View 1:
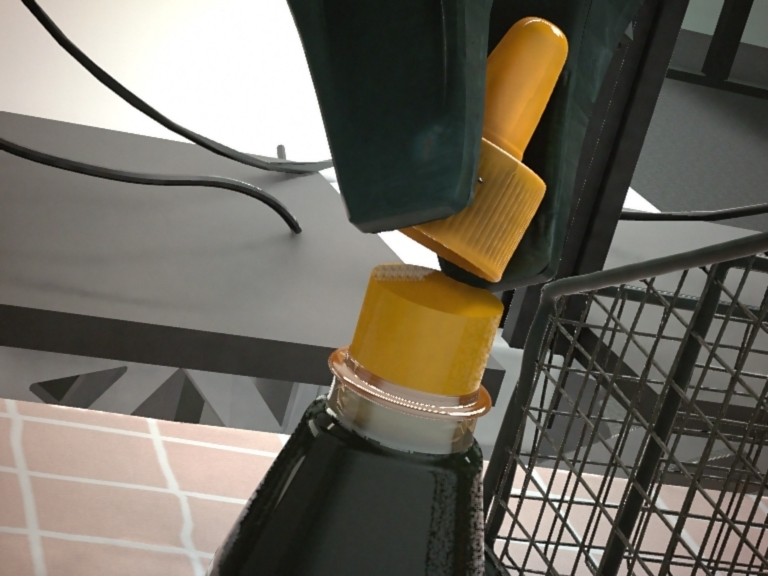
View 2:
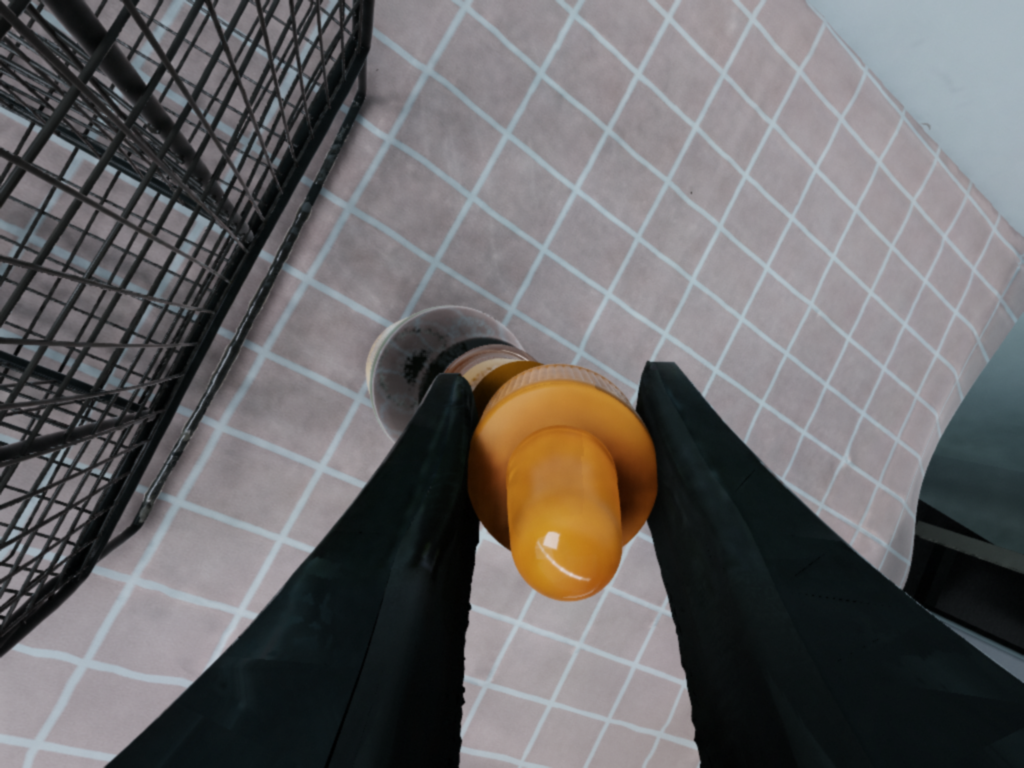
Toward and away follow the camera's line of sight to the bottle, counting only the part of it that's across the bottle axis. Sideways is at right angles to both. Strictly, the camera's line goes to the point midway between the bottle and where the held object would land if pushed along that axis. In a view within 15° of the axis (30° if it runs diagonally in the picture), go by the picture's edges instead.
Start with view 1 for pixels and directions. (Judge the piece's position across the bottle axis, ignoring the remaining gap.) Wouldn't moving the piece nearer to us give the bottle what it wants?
No
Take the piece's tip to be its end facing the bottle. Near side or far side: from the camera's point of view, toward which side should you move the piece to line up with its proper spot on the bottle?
Far side
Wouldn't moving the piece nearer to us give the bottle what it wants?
No
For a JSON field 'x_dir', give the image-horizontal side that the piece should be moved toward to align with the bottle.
right
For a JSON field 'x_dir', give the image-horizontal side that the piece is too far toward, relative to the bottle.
left
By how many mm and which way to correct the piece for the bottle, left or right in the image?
5.2 mm right
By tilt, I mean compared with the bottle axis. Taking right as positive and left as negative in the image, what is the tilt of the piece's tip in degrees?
-14°
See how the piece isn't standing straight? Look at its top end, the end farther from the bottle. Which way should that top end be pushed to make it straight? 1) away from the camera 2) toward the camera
2
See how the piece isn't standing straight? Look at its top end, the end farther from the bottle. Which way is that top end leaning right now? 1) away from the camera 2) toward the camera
1
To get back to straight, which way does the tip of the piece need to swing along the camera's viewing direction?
Away from the camera
